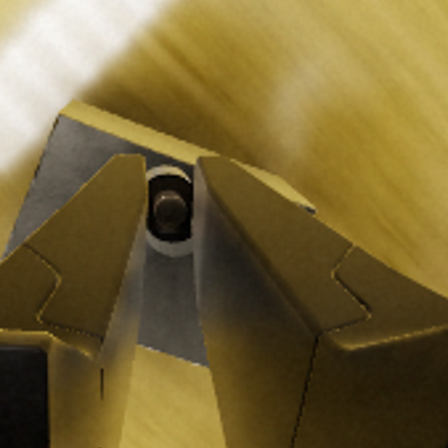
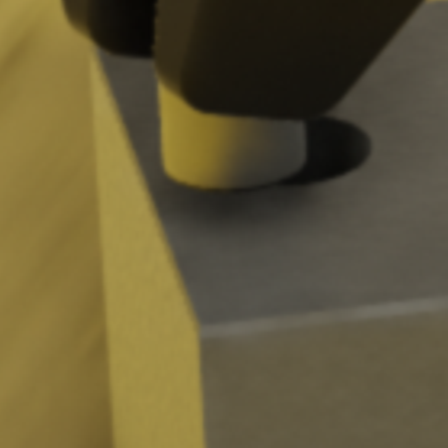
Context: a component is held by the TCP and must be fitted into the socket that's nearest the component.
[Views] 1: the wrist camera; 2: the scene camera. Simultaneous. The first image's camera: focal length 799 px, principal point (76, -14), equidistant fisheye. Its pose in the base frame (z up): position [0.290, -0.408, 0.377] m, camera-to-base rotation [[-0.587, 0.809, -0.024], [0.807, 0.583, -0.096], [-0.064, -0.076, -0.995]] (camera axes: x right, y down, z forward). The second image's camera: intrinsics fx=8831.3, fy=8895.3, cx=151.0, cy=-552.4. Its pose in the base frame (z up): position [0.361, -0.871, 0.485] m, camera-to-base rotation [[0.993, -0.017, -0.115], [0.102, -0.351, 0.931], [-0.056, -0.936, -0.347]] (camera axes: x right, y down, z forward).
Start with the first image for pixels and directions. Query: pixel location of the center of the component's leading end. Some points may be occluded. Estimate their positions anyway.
(164, 193)

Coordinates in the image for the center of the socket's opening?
(176, 224)

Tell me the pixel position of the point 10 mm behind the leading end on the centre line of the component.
(169, 208)

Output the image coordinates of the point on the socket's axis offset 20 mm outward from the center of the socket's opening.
(186, 258)

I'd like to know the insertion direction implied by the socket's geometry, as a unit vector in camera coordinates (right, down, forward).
[0.06, 0.08, 1.00]

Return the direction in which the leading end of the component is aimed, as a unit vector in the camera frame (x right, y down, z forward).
[0.04, 0.06, 1.00]

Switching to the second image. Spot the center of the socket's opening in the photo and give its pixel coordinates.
(288, 149)

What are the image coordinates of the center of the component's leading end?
(235, 165)

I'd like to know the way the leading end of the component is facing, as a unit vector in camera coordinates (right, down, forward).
[0.05, 0.95, 0.32]

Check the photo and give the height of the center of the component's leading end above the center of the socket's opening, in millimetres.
1.1

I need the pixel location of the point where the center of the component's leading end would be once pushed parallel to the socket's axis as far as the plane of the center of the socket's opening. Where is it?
(235, 182)

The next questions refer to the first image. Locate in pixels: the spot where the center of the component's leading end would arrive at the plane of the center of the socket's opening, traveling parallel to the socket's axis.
(164, 192)

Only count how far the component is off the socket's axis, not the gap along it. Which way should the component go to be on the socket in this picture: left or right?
right

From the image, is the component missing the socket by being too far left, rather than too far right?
Yes

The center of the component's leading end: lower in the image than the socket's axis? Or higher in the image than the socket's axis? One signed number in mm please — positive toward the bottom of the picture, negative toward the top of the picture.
-4.9
